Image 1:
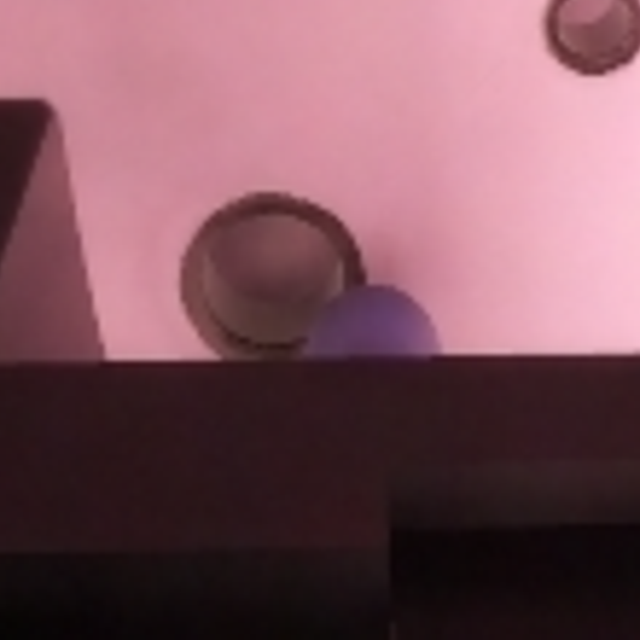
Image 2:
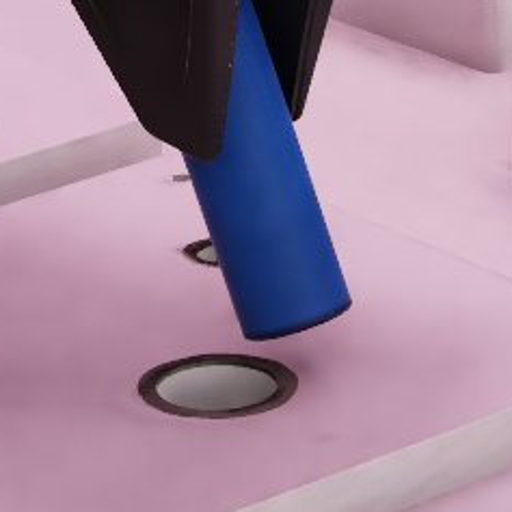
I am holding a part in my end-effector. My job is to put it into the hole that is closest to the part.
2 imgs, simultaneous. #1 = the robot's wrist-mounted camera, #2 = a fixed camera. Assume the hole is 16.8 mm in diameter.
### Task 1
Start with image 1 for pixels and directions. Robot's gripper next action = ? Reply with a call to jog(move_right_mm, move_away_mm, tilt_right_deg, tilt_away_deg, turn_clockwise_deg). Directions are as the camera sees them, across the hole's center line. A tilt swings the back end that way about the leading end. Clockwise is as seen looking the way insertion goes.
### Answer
jog(-11.7, -5.4, 1, 21, 0)
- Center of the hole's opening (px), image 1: (273, 281)
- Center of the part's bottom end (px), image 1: (373, 359)
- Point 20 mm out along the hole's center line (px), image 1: (268, 394)
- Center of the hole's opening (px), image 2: (216, 385)
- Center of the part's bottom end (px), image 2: (299, 322)
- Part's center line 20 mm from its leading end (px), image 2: (253, 188)
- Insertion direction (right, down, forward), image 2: [0.06, 0.94, 0.34]
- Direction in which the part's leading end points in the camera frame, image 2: [0.32, 0.94, 0.09]
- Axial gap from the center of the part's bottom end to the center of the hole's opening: 6.7 mm
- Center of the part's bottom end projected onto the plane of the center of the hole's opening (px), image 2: (300, 367)
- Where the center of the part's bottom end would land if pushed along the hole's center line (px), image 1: (371, 322)

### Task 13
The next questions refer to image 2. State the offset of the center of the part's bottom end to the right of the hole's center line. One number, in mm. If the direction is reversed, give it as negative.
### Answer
11.8

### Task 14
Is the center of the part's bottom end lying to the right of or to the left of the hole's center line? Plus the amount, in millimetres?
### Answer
11.8 mm right
